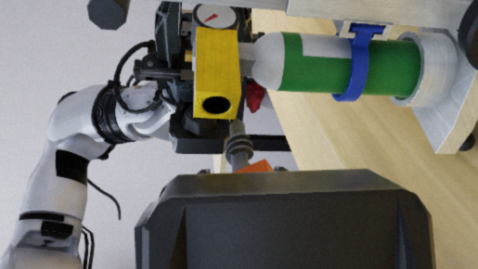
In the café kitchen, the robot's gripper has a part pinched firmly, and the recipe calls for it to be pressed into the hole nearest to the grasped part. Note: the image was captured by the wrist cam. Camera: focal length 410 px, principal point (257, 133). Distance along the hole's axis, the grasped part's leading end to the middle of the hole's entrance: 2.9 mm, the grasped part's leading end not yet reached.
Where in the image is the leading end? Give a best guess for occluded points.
(236, 120)

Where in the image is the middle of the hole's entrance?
(216, 106)

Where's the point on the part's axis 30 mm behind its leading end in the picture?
(240, 165)

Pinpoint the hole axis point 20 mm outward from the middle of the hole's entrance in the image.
(217, 142)

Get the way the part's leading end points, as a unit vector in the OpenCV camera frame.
[-0.08, -0.64, 0.76]

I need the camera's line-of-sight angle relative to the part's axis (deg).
38 deg

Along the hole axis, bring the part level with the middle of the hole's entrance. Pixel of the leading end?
(236, 115)

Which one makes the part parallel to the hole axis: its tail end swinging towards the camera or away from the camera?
Away

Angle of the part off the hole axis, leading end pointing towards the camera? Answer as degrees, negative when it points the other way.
-15

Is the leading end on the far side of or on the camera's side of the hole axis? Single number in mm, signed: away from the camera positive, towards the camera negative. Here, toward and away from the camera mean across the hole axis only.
8

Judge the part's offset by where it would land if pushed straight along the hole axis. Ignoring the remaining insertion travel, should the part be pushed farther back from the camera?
No.
